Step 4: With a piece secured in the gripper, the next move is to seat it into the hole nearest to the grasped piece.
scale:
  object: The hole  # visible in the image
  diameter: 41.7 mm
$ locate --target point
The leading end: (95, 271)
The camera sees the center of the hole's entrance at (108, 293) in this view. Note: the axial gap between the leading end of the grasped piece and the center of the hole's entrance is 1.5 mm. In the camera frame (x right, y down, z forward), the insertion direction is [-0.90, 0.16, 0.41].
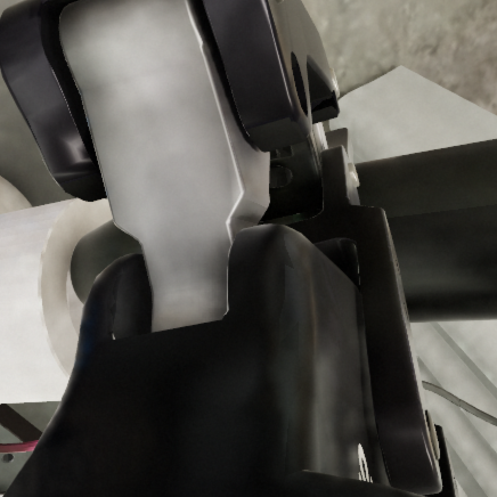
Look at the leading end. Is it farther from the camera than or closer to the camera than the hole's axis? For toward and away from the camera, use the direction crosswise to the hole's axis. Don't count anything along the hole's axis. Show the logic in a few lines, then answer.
Leading end at (95, 271), hole at (108, 293)
Gap along the axis ≈ 1.5 mm
Pushed straight in, it lands at (91, 272)
Its miss has a component of 14.0 px closer to the camera
Scale that way ≈ 1.88 px/mm
Offset = 14.0 / 1.88 = 7.4 mm
=> closer

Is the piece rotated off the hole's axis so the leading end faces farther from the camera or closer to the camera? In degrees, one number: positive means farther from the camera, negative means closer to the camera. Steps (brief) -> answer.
Leading end at (95, 271)
50 mm back along its center line: (234, 256)
If it were straight, that would be at (241, 249)
The difference has a component of 7.3 px closer to the camera
At about 1.42 px/mm, that's 7.3 / 1.42 = 5.1 mm
Its back end leans asin(5.1 / 50) = 6° that way, so its leading end points farther from the camera
=> +6
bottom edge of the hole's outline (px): (116, 358)
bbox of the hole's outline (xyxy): [66, 230, 143, 359]
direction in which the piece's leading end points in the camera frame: [-0.86, 0.13, 0.50]
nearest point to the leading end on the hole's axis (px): (112, 293)
